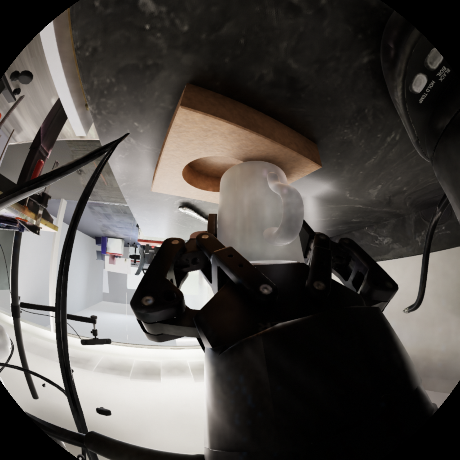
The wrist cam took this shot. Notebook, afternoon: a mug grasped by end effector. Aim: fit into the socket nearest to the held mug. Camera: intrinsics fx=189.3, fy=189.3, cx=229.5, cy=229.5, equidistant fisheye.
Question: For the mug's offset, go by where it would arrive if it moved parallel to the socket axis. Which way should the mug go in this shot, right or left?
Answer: It should go left.

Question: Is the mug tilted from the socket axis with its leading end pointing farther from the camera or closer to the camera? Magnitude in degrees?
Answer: farther, 8°
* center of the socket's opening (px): (218, 177)
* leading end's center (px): (253, 181)
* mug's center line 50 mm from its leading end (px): (257, 229)
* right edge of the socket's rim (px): (254, 177)
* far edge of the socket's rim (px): (220, 192)
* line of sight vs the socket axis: 61°
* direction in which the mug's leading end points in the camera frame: [-0.01, -0.93, 0.37]
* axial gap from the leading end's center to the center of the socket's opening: 4.5 mm
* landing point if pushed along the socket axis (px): (253, 177)
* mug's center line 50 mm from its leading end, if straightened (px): (254, 232)
